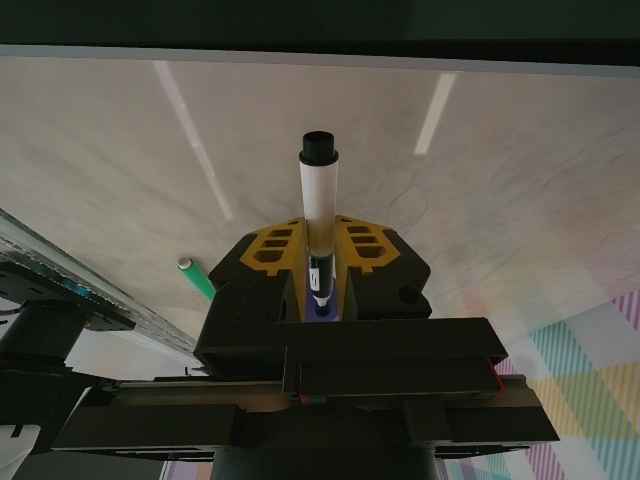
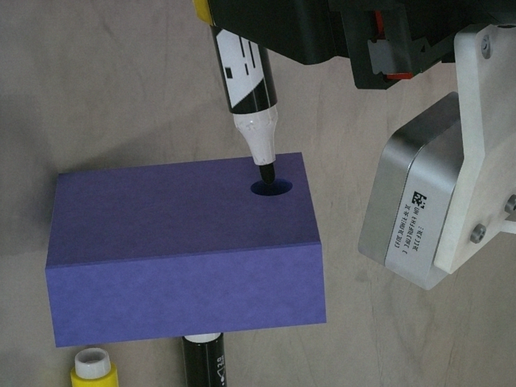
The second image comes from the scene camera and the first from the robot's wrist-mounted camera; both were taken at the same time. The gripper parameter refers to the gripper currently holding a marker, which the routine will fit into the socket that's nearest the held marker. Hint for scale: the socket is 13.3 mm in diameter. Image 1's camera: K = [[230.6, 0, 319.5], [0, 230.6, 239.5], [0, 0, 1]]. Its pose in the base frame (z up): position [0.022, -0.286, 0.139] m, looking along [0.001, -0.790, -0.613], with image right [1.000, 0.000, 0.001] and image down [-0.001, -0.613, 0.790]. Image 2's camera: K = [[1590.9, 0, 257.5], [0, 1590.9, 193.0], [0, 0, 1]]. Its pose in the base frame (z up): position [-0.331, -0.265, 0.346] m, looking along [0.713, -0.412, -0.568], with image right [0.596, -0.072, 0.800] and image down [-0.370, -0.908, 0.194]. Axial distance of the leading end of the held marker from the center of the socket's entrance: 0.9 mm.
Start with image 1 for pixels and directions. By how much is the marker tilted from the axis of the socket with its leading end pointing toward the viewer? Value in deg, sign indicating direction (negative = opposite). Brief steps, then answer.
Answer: If it were straight, the marker would be seen about 21° from end-on
It's seen about 30° from end-on
Its tail end leans 30 - 21 = 9° away from the viewer, so its leading end points toward the viewer
=> 9

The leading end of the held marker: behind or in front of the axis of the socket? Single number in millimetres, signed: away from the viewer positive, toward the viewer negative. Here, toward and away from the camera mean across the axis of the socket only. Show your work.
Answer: Image 1: leading end at (322, 307), socket at (322, 308)
Image 2: leading end at (270, 184), socket at (271, 187)
Let g be the gap along the axis, d the offset away from image 1's camera, and s the offset to the right in image 1
s ≈ -0.3 mm
In image 1 it looks 0.5 mm out along the axis: 0.36 g + 0.93 d = 0.5
In image 2 it looks 0.8 mm out along the axis: 0.91 g + 0.26 d + 0.31 s = 0.8
Solving: g = 0.9 mm, d = 0.2 mm
=> 0.2

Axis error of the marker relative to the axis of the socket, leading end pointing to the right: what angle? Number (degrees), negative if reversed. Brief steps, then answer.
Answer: Leading end at (322, 307)
50 mm back along its center line: (321, 268)
If it were straight, that would be at (322, 277)
The difference has a component of 1.7 px to the left
At about 1.56 px/mm, that's 1.7 / 1.56 = 1.1 mm
Its tail end leans asin(1.1 / 50) = 1° that way, so its leading end points to the right
=> 1

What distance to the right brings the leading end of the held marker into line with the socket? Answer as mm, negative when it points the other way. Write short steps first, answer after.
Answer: Leading end at (322, 307), socket at (322, 308)
Gap along the axis ≈ 0.9 mm
Pushed straight in, it lands at (322, 308)
Its miss has a component of 0.4 px to the left
Scale that way ≈ 1.24 px/mm
Offset = 0.4 / 1.24 = 0.3 mm
=> 0.3

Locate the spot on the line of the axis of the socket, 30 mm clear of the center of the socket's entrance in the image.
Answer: (322, 292)

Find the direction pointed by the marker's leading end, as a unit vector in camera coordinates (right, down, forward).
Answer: [0.02, 0.72, 0.69]

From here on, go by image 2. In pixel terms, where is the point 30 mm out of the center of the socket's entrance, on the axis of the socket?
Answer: (264, 96)

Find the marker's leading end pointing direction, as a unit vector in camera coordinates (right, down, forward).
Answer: [0.20, 0.92, 0.34]

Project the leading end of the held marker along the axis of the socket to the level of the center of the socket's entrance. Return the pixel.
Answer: (270, 187)

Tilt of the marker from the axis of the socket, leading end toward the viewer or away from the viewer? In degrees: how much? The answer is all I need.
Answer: 4° toward

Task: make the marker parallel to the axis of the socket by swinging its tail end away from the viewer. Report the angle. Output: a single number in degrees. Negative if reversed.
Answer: -4
